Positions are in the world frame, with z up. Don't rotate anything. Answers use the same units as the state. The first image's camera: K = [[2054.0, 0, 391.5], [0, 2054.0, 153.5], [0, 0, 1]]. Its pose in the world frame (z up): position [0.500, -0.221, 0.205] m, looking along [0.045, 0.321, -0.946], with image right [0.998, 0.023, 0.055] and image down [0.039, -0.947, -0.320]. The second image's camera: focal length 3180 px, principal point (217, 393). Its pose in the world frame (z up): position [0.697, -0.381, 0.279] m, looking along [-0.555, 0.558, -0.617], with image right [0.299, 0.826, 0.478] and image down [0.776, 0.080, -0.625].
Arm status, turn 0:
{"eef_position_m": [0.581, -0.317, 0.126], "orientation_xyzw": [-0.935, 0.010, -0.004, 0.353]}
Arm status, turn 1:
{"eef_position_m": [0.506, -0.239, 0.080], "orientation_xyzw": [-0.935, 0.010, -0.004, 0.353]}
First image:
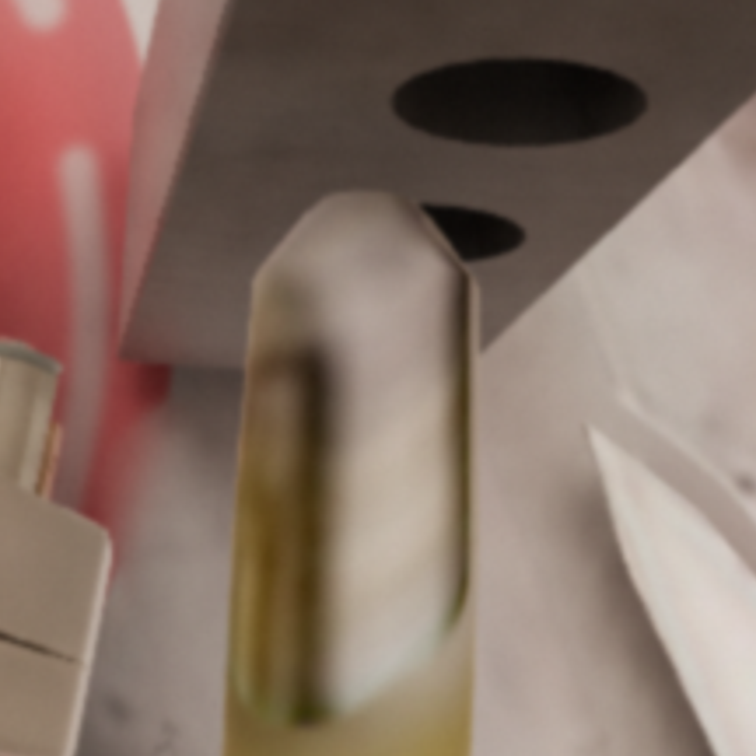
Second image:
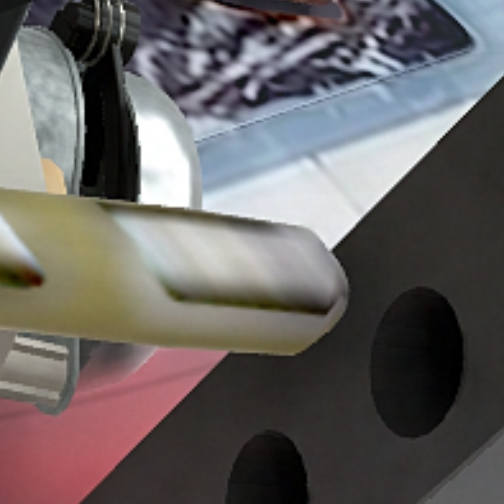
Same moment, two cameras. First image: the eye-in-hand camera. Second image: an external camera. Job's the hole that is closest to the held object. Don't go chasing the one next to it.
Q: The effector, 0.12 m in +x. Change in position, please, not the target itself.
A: [0.120, 0.000, 0.000]
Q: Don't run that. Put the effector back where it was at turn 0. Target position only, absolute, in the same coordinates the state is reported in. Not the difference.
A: [0.581, -0.317, 0.126]
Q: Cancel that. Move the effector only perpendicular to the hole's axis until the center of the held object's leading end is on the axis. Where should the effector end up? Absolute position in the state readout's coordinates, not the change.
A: [0.515, -0.239, 0.081]
